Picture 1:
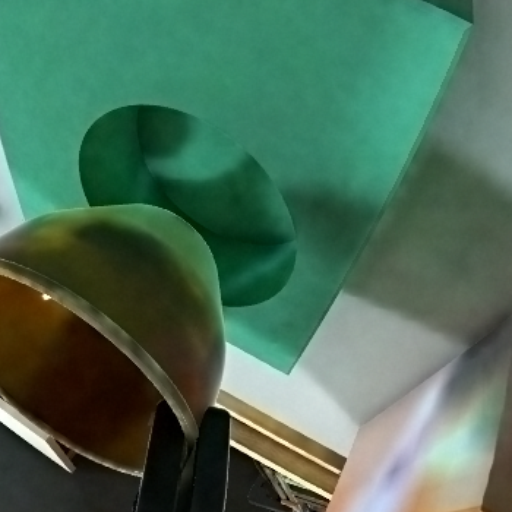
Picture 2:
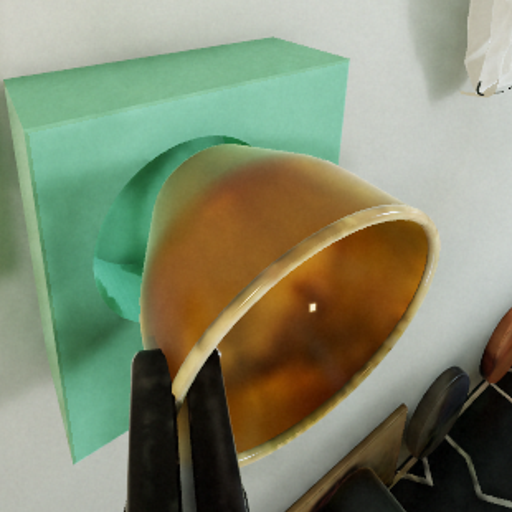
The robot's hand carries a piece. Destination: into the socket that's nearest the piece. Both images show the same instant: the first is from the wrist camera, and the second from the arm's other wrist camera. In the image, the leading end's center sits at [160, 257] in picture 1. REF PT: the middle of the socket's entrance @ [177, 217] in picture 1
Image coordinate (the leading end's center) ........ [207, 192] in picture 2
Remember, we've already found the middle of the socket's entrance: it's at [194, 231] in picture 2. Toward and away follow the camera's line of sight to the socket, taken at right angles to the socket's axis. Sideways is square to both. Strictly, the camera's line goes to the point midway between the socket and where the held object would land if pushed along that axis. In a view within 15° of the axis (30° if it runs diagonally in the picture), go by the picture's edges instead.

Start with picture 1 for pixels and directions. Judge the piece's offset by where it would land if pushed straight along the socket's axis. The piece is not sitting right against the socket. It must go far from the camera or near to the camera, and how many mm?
Near to the camera, by 15.3 mm.
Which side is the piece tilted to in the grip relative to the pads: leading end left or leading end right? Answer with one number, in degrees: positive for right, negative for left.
20
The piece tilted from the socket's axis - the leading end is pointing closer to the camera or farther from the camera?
Farther
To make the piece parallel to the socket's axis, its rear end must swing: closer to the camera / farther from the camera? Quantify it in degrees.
Farther, 9 deg
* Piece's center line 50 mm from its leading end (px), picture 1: [55, 384]
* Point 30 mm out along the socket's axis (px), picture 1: [110, 296]
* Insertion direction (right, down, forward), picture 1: [0.53, -0.73, 0.43]
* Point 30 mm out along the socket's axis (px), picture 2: [251, 297]
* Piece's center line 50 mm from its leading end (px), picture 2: [319, 343]
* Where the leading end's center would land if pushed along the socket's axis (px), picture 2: [201, 187]
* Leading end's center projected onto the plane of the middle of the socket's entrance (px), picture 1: [166, 250]
